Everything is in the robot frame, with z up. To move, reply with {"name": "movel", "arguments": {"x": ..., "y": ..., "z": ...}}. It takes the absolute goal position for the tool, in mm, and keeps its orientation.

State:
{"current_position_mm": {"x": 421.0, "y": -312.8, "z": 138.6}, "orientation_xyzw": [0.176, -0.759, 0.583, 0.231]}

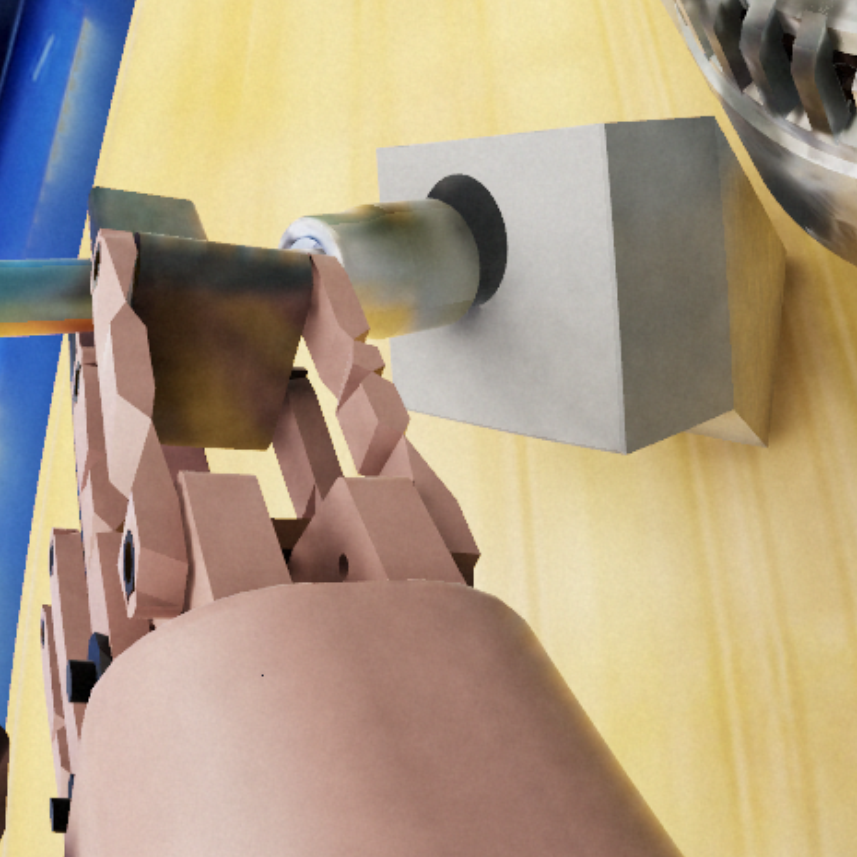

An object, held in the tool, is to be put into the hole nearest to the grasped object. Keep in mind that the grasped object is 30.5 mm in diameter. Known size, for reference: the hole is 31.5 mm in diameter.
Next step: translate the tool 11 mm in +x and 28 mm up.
{"name": "movel", "arguments": {"x": 432.0, "y": -312.8, "z": 166.6}}
